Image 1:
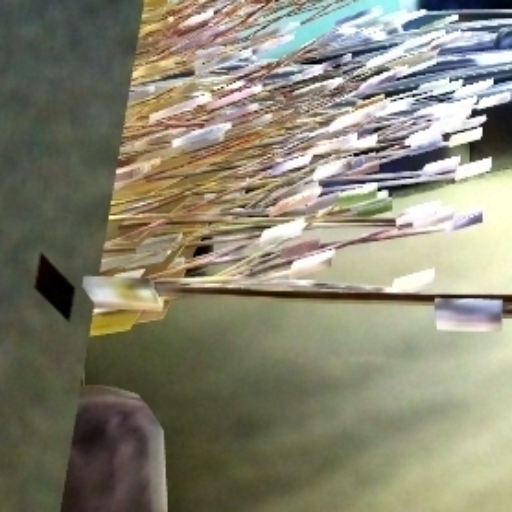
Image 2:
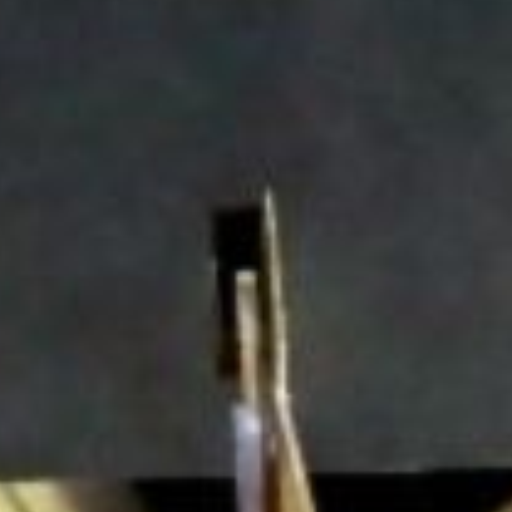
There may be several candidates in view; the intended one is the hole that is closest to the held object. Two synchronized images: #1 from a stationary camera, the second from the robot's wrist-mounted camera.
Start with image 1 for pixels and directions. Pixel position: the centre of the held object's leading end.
(90, 292)

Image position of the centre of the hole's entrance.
(55, 287)

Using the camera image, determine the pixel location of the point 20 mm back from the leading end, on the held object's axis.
(303, 300)

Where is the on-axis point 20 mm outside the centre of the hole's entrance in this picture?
(267, 290)

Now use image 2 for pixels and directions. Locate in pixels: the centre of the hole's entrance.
(242, 294)

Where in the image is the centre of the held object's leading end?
(248, 331)

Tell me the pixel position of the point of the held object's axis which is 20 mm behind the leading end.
(254, 401)

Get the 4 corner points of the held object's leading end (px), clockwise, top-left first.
(236, 271), (253, 270), (260, 390), (243, 391)

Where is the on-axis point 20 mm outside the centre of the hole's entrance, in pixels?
(245, 323)

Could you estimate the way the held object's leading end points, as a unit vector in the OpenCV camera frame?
[-0.04, -0.37, 0.93]

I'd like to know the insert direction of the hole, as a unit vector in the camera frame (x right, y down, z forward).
[-0.04, -0.29, 0.96]

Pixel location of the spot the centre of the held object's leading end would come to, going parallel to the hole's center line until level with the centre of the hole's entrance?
(248, 327)

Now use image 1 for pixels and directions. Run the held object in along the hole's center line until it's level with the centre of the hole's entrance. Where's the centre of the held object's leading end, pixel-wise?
(62, 292)

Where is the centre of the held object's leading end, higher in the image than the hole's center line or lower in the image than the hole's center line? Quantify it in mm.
0 mm

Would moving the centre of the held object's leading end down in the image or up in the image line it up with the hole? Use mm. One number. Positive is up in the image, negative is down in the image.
0

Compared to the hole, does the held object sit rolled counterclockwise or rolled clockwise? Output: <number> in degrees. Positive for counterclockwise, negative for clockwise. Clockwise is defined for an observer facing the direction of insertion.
2

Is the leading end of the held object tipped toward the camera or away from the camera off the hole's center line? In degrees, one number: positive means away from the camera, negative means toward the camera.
-5

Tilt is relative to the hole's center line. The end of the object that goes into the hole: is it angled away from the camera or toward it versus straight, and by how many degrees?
Toward the camera, 5°

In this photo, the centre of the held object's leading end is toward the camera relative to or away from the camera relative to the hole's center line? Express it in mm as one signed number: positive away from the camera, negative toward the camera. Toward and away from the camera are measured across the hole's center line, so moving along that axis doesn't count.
2

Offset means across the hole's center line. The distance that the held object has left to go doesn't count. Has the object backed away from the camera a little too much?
Yes

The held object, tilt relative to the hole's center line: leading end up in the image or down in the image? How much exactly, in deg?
up, 1°

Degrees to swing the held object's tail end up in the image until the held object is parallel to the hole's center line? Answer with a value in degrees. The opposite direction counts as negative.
1

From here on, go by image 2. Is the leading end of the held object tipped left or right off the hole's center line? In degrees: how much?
0°

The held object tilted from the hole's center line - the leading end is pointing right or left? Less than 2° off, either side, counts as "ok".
ok

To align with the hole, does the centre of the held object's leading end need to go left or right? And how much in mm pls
0 mm

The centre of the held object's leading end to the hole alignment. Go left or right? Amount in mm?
0 mm
